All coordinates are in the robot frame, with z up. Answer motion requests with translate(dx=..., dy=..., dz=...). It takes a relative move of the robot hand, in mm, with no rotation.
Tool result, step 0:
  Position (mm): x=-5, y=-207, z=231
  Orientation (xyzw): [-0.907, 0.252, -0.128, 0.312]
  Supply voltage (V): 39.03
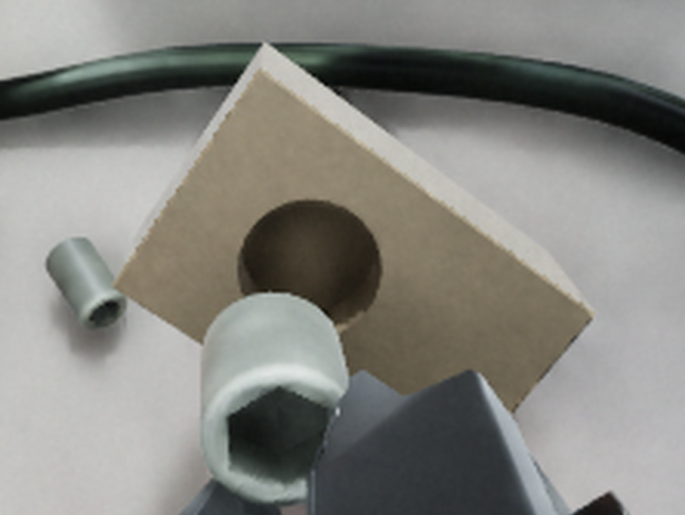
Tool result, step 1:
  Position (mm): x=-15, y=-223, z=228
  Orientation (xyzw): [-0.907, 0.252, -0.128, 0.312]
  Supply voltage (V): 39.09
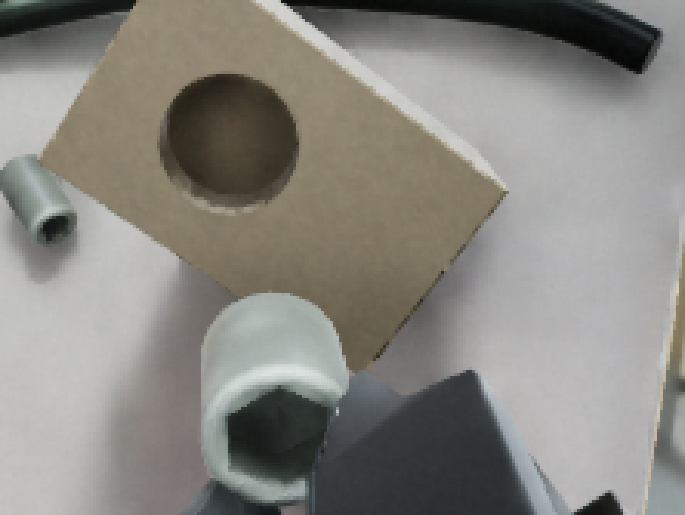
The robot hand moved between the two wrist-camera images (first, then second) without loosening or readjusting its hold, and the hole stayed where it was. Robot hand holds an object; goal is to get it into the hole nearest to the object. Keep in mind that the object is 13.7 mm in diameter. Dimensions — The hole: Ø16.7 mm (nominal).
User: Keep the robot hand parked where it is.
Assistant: translate(dx=0, dy=0, dz=0)

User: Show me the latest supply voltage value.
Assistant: 39.09 V

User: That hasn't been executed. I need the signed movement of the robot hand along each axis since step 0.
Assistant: x=-10, y=-16, z=-3
